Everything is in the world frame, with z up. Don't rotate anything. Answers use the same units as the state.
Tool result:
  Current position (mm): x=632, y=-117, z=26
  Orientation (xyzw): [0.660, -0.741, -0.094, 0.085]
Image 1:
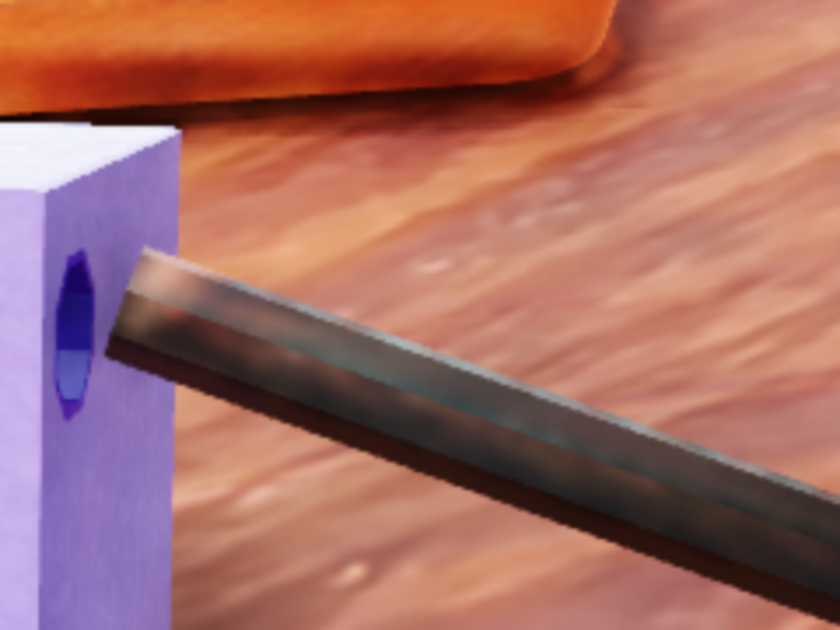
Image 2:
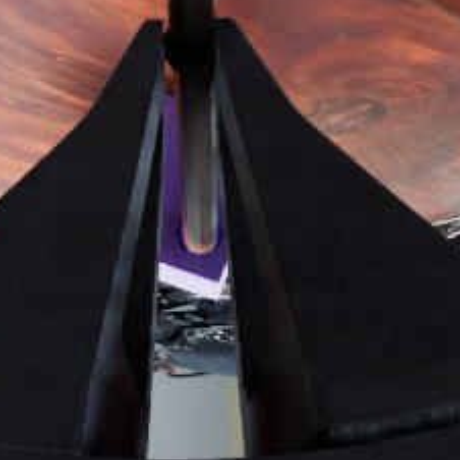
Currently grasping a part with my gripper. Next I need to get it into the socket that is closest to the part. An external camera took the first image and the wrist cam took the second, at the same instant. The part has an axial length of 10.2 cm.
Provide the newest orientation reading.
[0.660, -0.741, -0.094, 0.085]

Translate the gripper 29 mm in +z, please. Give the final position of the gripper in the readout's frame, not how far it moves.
x=632, y=-117, z=55
